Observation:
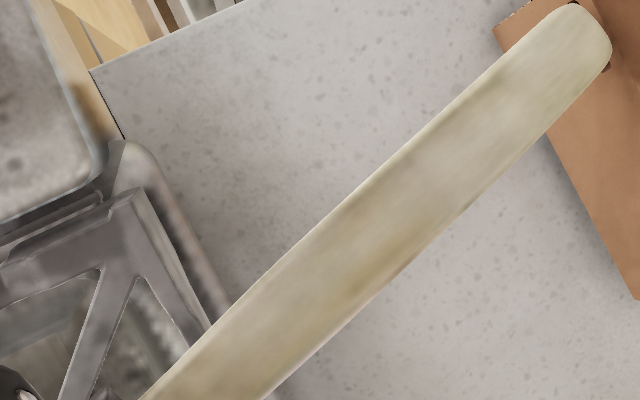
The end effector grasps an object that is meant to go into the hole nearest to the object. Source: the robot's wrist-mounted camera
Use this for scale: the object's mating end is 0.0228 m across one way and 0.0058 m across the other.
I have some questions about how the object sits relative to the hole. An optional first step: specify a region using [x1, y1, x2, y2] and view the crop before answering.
[270, 0, 640, 370]
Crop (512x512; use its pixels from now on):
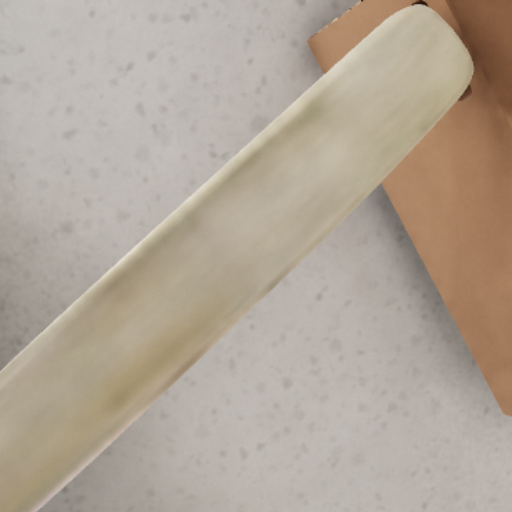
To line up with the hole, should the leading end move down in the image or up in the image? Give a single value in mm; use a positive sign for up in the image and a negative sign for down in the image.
-2.5
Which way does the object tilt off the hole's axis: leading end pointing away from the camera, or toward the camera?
away
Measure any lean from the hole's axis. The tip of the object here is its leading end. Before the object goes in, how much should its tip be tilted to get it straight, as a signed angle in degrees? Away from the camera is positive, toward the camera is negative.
-10°
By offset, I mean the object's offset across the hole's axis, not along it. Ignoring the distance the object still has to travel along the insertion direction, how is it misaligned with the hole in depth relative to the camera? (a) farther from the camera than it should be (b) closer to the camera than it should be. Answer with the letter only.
b
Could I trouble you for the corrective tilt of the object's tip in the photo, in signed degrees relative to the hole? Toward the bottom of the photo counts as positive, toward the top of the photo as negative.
+13°
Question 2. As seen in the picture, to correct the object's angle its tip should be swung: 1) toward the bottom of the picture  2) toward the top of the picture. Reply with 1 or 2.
1
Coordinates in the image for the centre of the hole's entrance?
(439, 51)
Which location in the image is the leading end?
(448, 33)
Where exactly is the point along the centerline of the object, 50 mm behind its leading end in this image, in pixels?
(293, 182)
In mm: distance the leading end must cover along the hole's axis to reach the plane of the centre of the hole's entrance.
6.3 mm
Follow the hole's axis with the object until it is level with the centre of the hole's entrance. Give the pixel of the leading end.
(473, 19)
